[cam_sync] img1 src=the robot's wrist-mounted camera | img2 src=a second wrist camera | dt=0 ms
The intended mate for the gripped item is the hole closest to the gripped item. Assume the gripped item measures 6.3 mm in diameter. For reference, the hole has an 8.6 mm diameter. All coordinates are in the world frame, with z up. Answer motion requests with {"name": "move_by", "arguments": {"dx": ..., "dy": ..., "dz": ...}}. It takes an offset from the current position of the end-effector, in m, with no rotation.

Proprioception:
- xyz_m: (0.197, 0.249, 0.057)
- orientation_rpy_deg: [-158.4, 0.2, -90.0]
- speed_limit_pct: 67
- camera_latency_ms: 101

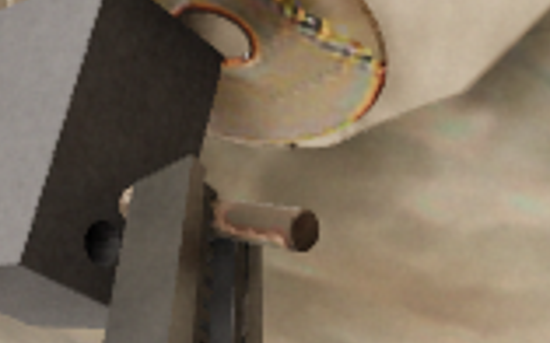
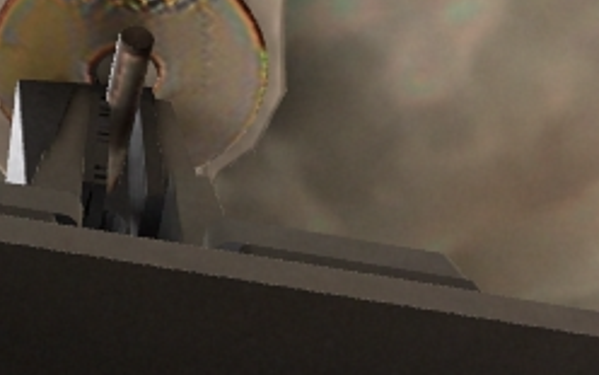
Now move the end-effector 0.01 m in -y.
{"name": "move_by", "arguments": {"dx": 0.000, "dy": -0.010, "dz": 0.000}}
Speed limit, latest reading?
67%
